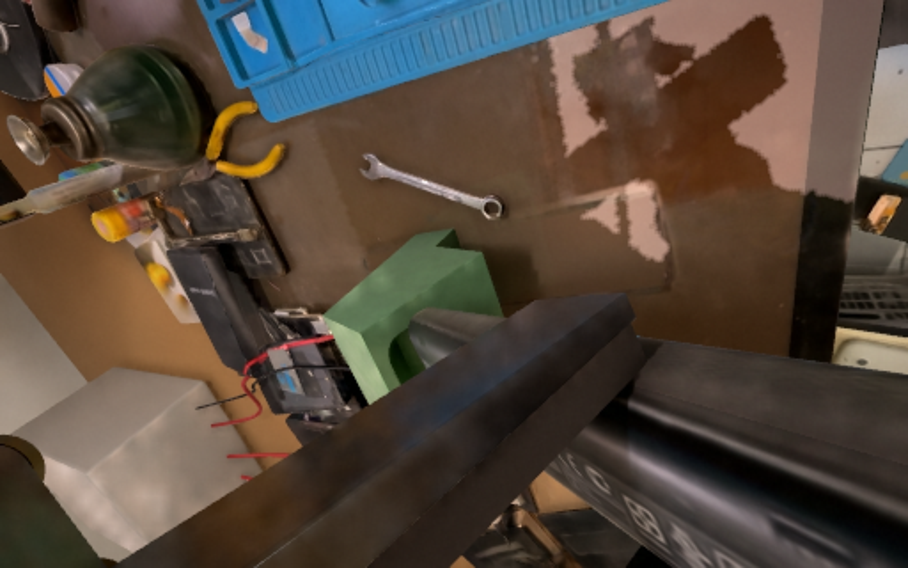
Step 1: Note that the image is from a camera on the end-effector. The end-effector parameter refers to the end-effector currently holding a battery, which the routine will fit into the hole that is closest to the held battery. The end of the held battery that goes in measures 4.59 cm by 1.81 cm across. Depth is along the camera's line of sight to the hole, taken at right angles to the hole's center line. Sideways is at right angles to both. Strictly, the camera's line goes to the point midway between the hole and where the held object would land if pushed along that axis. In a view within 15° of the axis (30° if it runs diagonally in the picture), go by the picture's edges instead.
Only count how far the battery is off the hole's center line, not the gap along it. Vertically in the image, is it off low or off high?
High

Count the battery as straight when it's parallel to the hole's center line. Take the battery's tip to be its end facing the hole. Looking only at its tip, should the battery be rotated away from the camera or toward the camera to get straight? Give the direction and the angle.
Toward the camera, 20°

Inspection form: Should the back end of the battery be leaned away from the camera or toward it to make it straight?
The back end should be leaned 20° away from the camera.

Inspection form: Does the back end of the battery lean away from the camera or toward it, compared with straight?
The back end leans 20° toward the camera.
